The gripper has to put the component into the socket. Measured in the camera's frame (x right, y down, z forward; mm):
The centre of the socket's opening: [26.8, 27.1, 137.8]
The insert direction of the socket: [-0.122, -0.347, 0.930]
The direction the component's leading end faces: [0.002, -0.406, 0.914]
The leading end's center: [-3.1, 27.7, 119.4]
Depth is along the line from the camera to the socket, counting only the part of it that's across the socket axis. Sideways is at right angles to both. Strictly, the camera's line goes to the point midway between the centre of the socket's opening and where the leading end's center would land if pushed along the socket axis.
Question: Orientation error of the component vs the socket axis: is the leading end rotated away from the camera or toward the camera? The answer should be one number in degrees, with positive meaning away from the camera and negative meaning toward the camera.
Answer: -1
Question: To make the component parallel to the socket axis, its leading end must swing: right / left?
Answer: Left
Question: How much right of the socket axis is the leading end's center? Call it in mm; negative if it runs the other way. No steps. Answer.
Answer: -27.9
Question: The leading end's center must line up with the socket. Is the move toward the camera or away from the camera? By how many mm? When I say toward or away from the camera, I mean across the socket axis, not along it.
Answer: Away, 16.2 mm
